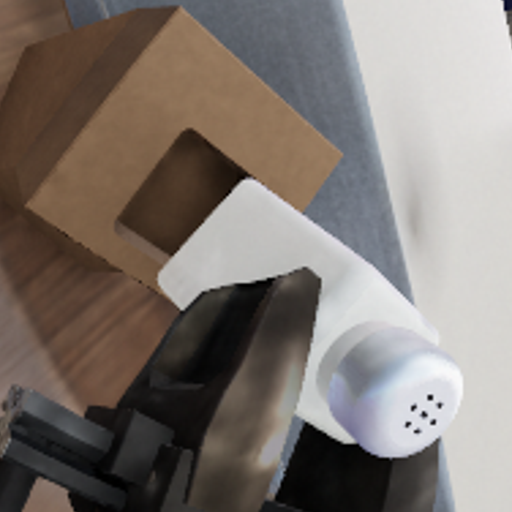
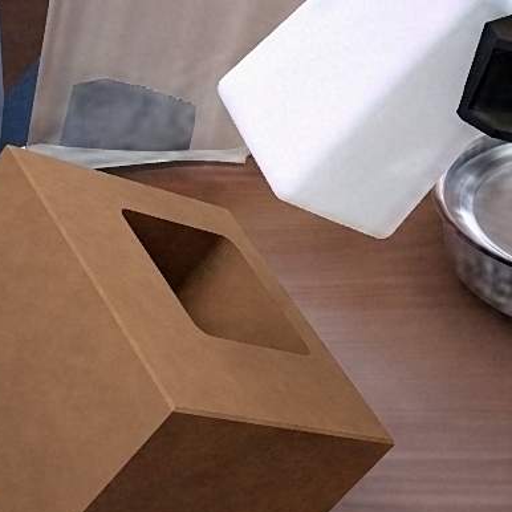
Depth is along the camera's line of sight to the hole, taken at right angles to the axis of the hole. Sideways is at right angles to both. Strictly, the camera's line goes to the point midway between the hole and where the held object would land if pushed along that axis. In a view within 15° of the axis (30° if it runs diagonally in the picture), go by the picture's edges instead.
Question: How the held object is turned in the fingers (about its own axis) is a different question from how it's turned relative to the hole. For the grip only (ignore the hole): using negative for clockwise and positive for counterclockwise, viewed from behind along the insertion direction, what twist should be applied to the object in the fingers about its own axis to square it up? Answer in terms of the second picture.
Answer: 5°
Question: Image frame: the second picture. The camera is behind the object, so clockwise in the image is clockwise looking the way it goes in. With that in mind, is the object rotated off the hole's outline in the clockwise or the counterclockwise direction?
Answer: It's rotated off in the clockwise direction.
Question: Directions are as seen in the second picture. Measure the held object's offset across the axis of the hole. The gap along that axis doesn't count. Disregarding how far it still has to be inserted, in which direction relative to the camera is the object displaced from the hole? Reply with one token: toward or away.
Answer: away
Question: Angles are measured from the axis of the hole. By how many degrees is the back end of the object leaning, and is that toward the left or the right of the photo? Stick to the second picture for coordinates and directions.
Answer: 3°, toward the right.
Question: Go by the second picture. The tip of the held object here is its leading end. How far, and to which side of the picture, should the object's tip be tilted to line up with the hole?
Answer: 3° to the right
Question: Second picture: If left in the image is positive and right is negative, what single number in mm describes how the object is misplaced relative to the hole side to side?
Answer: +3.1 mm
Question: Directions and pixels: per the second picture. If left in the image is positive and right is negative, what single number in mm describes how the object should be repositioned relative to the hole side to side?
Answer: -3.1 mm
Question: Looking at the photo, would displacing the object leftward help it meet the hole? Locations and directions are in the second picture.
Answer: No
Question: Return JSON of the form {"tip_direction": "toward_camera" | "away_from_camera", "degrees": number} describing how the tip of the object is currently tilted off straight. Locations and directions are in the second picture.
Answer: {"tip_direction": "away_from_camera", "degrees": 2}
